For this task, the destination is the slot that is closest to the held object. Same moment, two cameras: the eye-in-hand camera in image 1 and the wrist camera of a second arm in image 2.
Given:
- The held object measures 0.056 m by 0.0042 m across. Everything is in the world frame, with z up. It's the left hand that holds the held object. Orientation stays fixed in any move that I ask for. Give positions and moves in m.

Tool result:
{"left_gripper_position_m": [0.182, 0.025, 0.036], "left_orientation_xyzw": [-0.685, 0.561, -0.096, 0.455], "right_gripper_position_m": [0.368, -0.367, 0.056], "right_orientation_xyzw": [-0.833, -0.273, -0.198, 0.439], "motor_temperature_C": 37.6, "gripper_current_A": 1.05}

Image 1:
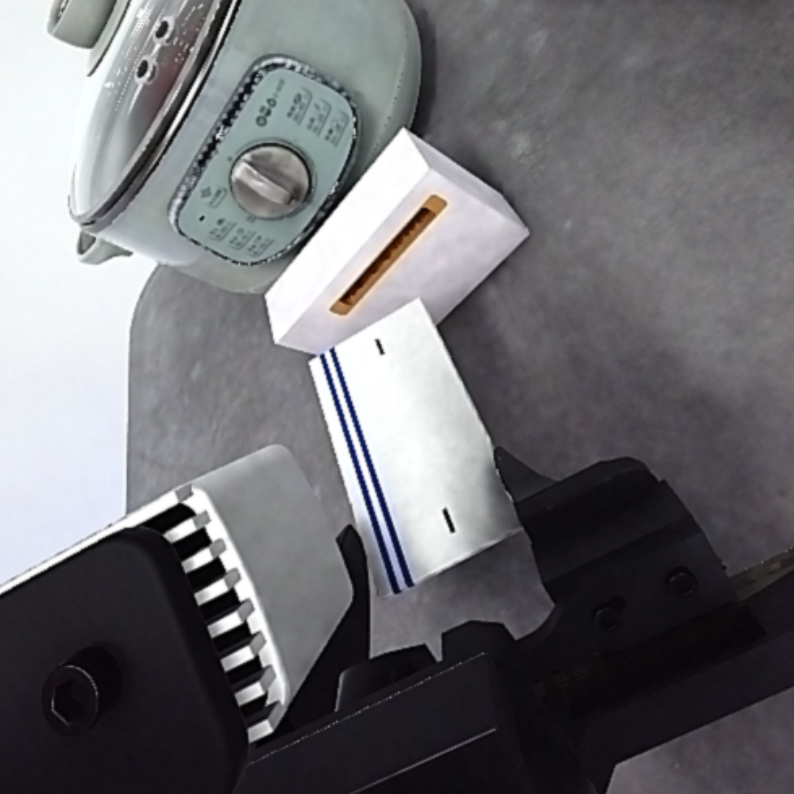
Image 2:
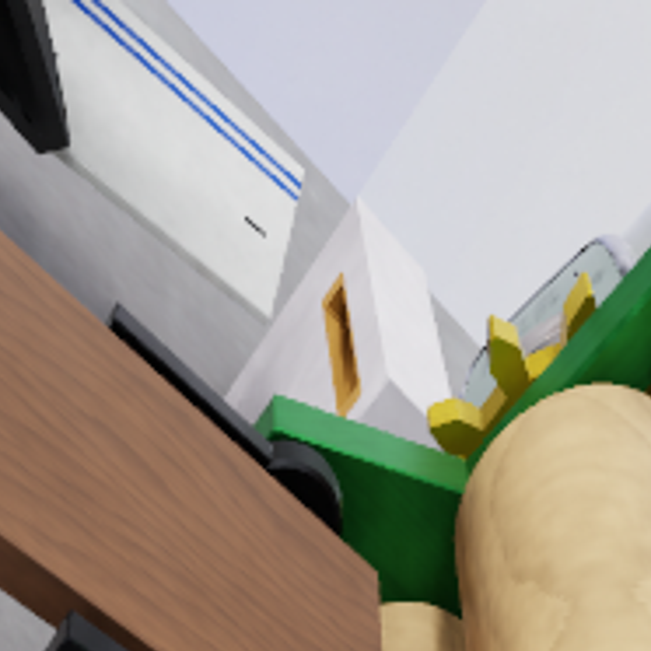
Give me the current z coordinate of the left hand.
0.036 m
